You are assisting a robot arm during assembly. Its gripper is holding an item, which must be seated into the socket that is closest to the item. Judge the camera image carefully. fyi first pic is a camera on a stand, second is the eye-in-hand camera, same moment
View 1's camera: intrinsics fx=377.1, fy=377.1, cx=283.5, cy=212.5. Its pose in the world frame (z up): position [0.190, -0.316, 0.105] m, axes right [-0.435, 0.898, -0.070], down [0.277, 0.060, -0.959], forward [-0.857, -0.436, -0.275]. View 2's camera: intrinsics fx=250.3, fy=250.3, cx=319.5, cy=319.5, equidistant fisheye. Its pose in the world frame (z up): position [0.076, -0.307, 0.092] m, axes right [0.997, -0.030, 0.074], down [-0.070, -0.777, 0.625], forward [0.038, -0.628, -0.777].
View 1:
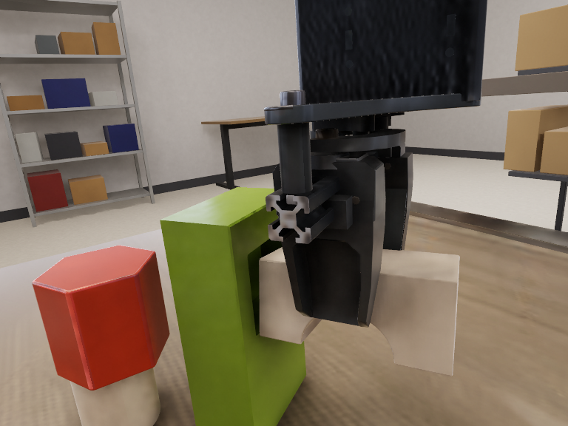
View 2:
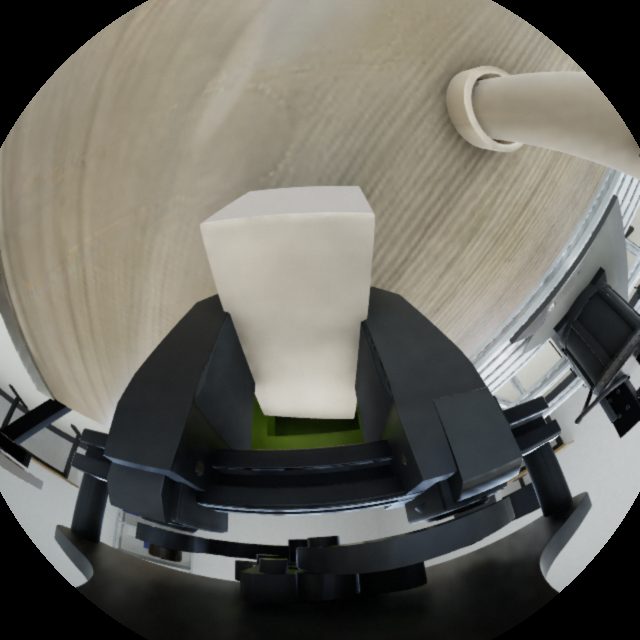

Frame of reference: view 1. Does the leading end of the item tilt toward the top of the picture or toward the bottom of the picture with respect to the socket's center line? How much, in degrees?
1° down
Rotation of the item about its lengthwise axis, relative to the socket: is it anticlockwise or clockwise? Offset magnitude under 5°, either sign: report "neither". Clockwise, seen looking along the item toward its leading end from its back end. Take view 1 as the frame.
Clockwise
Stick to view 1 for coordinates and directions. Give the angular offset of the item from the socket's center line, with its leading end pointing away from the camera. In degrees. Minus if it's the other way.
0
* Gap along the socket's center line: 0.9 mm
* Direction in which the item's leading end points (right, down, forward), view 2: [0.04, 0.77, 0.63]
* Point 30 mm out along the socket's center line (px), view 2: (308, 329)
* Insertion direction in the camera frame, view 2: [0.03, 0.78, 0.63]
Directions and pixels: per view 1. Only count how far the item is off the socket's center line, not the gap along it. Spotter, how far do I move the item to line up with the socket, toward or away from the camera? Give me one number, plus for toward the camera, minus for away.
+2.2 mm
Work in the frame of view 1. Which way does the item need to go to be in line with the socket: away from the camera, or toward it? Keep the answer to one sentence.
It needs to go toward the camera.
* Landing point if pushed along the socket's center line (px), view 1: (274, 284)
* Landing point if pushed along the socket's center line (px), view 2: (311, 386)
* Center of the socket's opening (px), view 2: (314, 393)
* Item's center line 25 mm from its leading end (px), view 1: (339, 293)
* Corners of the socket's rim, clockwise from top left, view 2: (270, 363), (352, 357), (368, 428), (266, 436)
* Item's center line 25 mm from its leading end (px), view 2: (306, 333)
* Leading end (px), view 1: (276, 284)
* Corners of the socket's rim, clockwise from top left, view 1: (247, 255), (288, 224), (293, 294), (256, 336)
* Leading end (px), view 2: (311, 384)
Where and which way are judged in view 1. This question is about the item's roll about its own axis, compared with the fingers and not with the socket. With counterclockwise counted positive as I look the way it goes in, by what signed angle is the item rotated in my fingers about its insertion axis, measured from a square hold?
-7°
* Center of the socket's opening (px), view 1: (273, 277)
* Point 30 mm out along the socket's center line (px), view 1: (349, 288)
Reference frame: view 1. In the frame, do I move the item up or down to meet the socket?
up
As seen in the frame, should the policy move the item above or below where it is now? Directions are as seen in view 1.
Above
